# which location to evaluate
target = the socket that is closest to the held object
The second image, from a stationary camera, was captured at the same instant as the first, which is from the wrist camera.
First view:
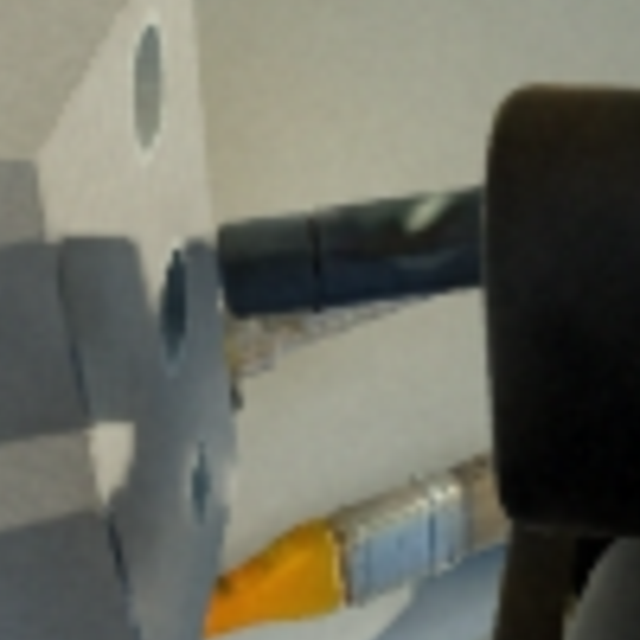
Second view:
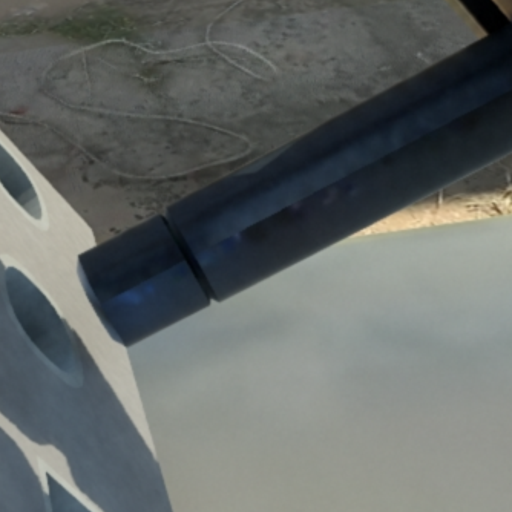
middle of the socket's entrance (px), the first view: [174, 306]
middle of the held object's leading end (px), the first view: [220, 272]
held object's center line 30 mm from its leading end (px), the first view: [473, 238]
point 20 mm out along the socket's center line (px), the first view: [344, 315]
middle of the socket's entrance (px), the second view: [40, 318]
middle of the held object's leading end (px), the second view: [94, 305]
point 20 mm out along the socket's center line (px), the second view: [194, 222]
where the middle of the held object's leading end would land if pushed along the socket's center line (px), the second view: [59, 327]
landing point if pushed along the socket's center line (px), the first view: [179, 270]

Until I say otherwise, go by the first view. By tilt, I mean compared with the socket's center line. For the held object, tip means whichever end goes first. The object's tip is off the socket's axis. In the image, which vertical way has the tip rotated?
Down

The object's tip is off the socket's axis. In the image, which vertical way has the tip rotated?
Down

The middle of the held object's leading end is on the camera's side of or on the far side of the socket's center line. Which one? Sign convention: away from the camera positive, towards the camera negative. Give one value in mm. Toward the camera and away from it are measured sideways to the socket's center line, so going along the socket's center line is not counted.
1.9

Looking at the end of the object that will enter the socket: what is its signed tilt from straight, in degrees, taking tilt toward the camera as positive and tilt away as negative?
4.6°

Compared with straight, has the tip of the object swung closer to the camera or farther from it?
closer

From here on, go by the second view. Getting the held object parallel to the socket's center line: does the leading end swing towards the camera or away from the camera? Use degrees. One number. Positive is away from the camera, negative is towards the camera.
10.4

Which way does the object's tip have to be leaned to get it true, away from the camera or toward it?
Away

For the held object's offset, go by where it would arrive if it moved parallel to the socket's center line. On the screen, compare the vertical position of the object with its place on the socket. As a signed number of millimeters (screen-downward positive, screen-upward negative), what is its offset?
+1.9 mm

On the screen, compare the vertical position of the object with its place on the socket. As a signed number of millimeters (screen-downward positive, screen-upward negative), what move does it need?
-1.9 mm
